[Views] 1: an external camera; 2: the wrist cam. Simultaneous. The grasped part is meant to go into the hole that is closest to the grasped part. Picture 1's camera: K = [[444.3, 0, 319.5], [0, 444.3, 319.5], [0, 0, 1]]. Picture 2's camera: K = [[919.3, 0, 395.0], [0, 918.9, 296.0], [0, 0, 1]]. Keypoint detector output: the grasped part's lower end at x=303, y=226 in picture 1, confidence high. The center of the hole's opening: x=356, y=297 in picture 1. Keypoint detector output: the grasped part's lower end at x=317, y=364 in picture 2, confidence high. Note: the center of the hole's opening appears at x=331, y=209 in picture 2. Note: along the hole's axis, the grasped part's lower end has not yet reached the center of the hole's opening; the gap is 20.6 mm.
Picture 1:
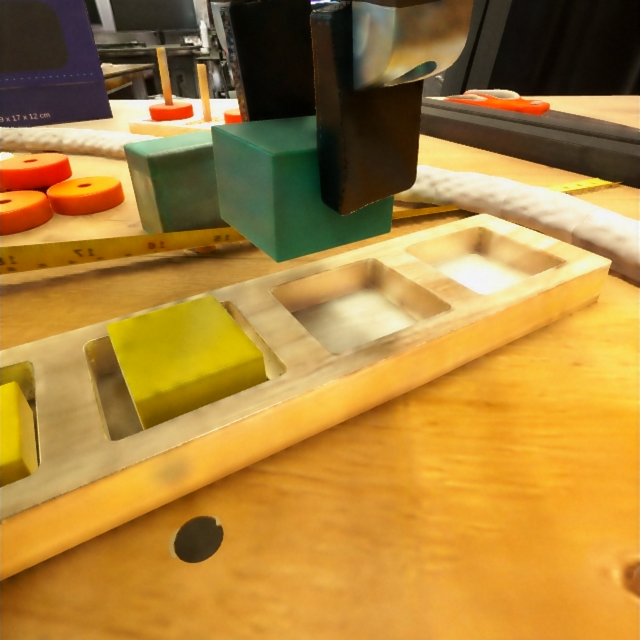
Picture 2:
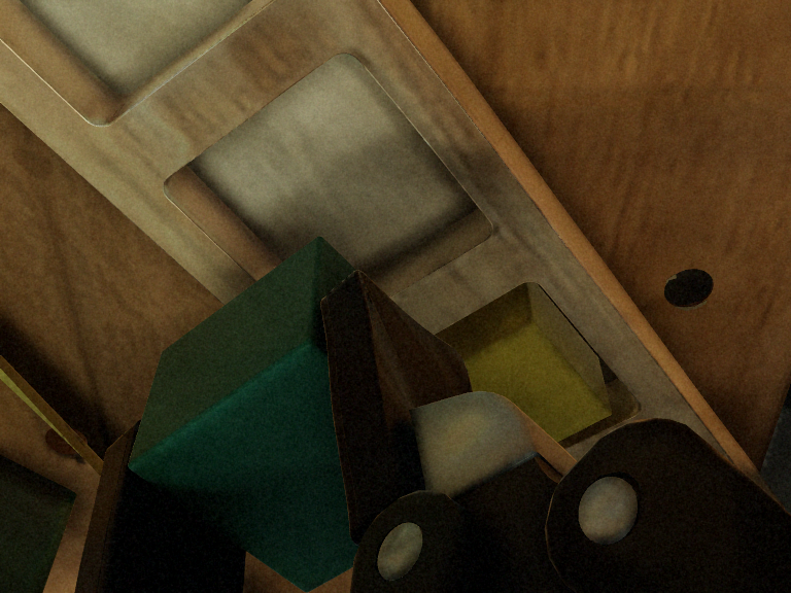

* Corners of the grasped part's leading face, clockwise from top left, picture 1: x=219, y=218, x=322, y=198, x=391, y=233, x=277, y=264
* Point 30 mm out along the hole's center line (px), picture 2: x=321, y=329
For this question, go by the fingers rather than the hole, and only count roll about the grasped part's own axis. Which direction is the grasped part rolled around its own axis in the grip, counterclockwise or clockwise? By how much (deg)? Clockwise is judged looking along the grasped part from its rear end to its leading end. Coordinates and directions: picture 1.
Counterclockwise, 1 degree
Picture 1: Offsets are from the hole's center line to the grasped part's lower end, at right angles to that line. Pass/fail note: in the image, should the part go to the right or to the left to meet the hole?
To the right
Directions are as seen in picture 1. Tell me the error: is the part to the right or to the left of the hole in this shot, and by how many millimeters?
To the left, 14 millimeters
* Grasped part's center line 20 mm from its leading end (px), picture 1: x=303, y=147
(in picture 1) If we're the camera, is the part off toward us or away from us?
away from us
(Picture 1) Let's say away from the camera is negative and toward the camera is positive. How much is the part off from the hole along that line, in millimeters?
-3 mm
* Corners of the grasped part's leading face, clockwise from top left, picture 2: x=160, y=351, x=320, y=231, x=470, y=378, x=314, y=474
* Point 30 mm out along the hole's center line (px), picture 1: x=359, y=194
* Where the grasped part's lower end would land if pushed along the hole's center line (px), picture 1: x=306, y=292
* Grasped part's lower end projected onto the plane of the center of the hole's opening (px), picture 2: x=323, y=283
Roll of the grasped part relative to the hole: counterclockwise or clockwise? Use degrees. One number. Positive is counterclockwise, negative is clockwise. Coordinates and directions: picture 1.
3
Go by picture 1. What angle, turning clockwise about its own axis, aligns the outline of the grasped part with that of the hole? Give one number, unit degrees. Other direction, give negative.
3
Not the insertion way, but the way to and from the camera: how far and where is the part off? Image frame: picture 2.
15 mm too far from the camera
